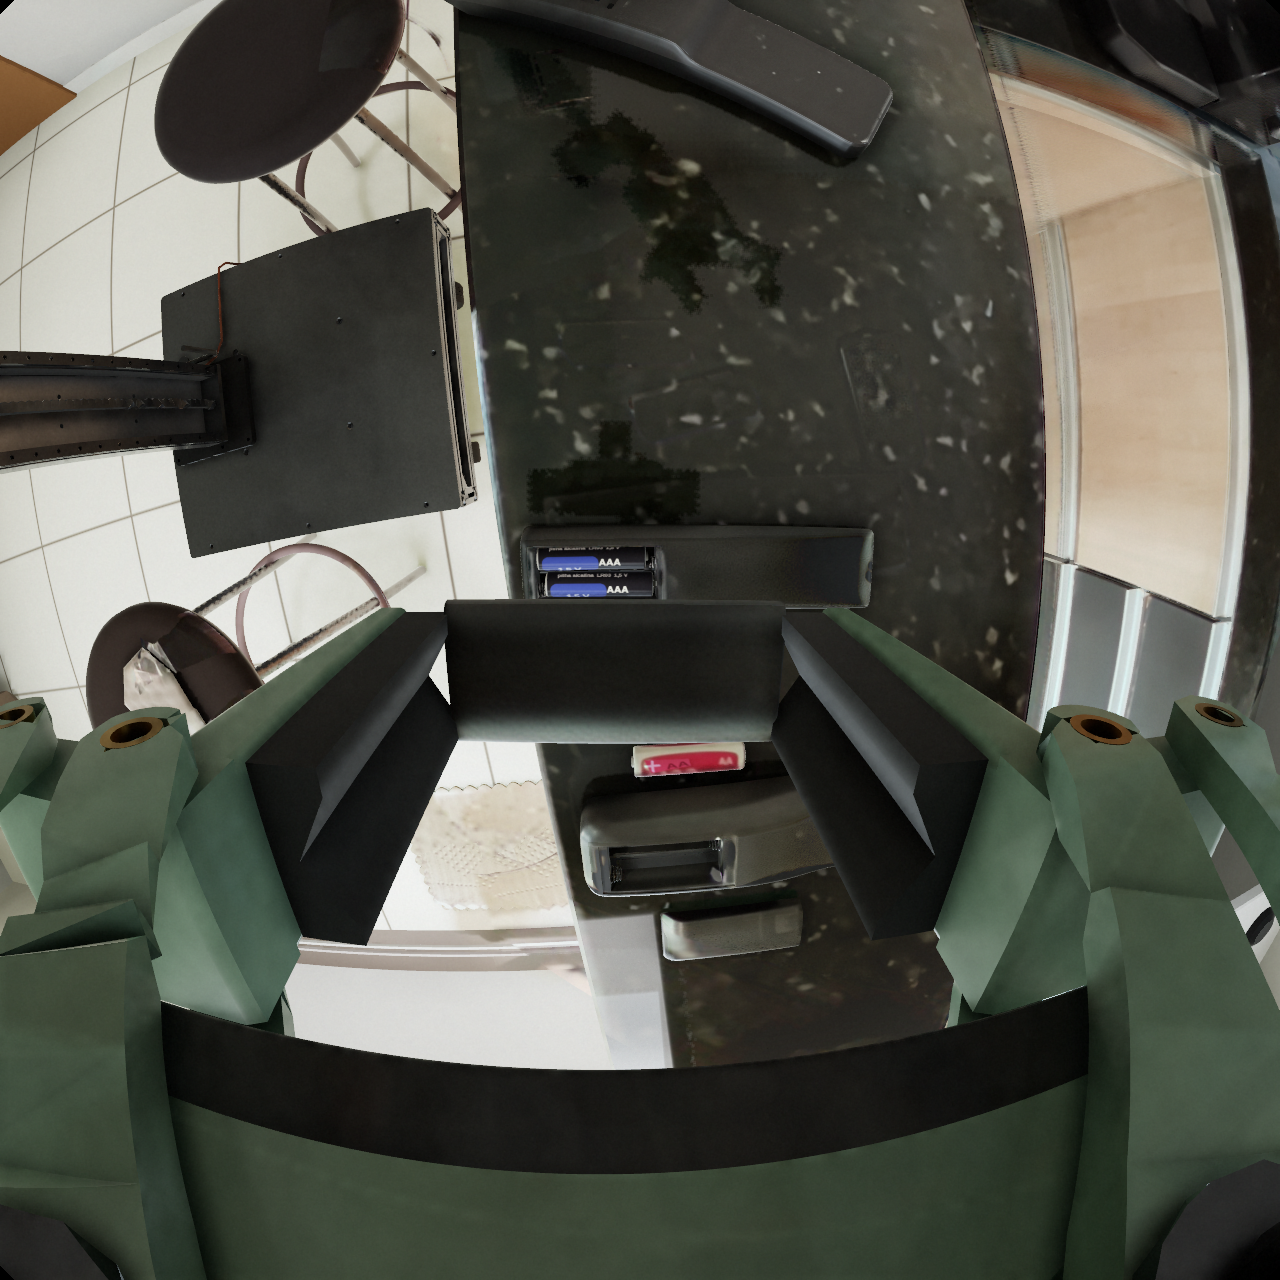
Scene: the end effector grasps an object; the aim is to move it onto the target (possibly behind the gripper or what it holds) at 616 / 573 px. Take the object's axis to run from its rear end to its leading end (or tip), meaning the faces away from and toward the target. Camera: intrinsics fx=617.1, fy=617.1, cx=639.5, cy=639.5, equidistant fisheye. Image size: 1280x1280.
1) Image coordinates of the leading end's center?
[614, 672]
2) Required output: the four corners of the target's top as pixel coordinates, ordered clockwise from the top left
[519, 539], [712, 537], [710, 608], [522, 610]
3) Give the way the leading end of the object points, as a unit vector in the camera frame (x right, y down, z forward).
[-0.04, -0.30, 0.95]
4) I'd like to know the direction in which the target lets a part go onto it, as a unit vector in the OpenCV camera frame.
[-0.04, -0.31, 0.95]
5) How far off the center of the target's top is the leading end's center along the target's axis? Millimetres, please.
Hard to tell from nearly end-on: probably 129 to 155 mm. A look from the side would help.
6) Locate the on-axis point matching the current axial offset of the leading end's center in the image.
[621, 753]
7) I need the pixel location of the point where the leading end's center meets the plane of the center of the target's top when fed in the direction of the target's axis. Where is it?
[613, 536]
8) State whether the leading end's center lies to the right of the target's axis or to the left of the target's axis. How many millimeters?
Left, 0.9 mm
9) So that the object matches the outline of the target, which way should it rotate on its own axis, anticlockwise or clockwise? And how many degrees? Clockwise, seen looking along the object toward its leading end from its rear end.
Anticlockwise, 1 deg
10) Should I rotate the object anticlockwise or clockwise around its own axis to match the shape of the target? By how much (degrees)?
Anticlockwise, 1 deg
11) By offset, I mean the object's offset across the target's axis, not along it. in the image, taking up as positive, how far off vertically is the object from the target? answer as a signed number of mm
+14.8 mm
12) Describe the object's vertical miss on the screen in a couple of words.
Too far up
